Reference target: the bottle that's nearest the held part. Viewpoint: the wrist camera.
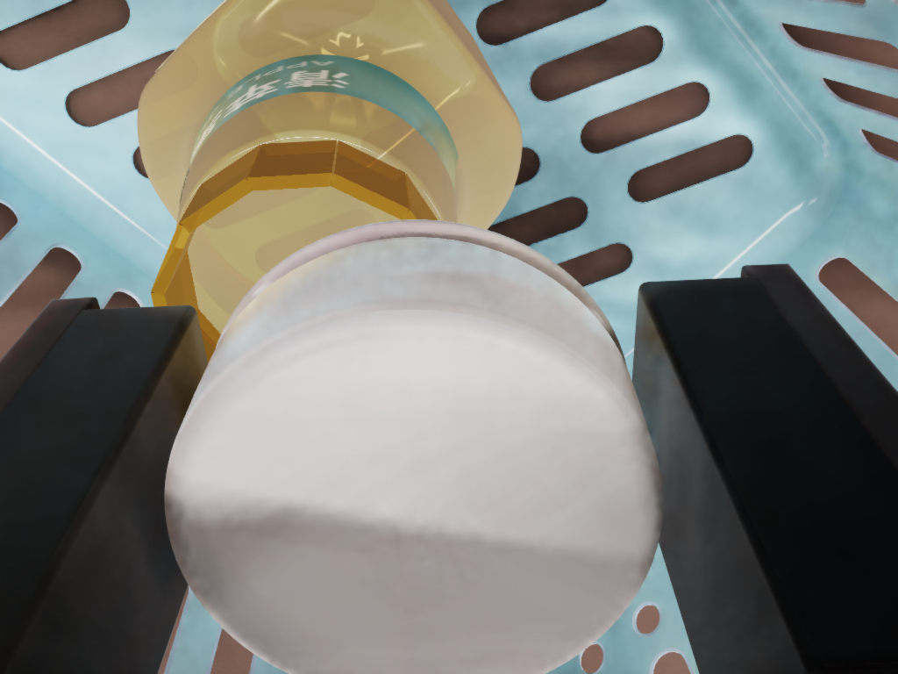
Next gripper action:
Tilt the held part's back end 4 degrees right, pivoting on its leading end. Move the held part 11.6 mm left and 1.2 mm toward the camera. Then push it straight on.
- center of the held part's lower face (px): x=420, y=416
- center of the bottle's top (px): x=307, y=317
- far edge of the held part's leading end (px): x=408, y=573
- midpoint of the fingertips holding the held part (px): x=423, y=356
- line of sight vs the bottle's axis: 27 degrees
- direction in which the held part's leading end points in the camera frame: [0.00, -0.46, 0.89]
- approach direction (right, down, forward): [-0.08, -0.47, 0.88]
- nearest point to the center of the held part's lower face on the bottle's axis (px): x=294, y=402
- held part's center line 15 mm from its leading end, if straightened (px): x=429, y=521
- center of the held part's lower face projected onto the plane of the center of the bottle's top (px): x=412, y=330
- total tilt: 4 degrees
